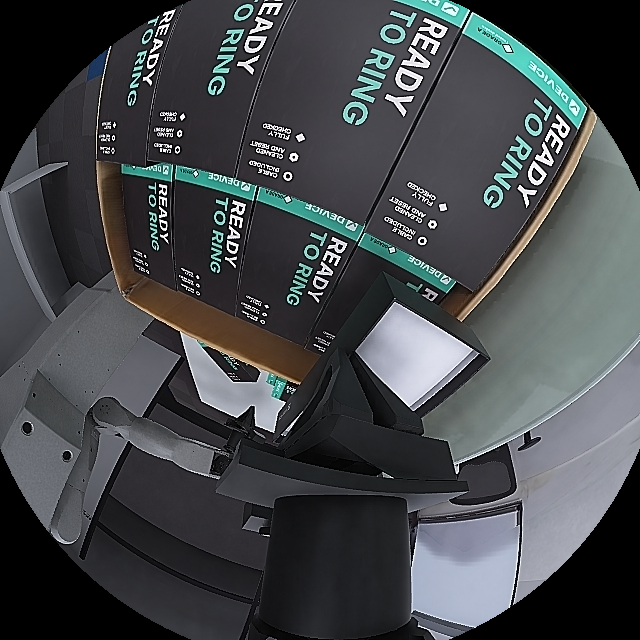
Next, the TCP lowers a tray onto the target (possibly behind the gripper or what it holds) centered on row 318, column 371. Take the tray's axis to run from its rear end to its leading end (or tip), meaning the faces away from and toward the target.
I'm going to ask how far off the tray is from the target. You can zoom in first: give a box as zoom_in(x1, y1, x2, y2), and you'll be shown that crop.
zoom_in(140, 180, 530, 570)
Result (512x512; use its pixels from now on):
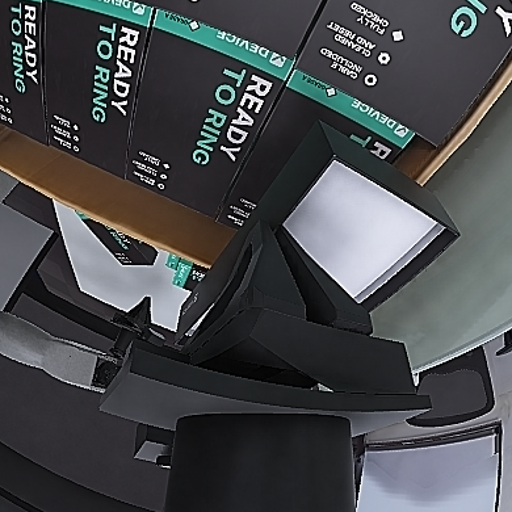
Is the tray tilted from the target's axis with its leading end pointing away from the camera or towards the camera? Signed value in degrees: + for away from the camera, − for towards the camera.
7
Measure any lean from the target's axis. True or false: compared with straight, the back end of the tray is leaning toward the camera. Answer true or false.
true
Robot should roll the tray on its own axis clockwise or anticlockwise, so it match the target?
anticlockwise
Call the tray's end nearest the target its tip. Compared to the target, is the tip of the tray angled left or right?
Left.
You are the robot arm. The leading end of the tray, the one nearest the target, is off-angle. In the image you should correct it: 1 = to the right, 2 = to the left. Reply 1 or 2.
1
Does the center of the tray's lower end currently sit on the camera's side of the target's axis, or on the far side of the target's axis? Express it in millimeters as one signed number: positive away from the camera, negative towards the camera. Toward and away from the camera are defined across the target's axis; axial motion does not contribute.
7
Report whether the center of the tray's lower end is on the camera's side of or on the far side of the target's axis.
Far side
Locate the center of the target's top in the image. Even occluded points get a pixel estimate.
(303, 181)
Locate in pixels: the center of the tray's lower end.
(294, 263)
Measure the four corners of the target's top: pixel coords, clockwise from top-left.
(301, 55), (423, 124), (301, 257), (214, 222)
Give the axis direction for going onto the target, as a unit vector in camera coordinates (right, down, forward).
[0.23, -0.65, 0.72]
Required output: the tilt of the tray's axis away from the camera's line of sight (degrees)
49°
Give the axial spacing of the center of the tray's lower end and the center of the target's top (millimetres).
80 mm
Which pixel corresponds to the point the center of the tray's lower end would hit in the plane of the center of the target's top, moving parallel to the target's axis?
(303, 187)
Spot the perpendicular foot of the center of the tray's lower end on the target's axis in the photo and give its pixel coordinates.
(294, 257)
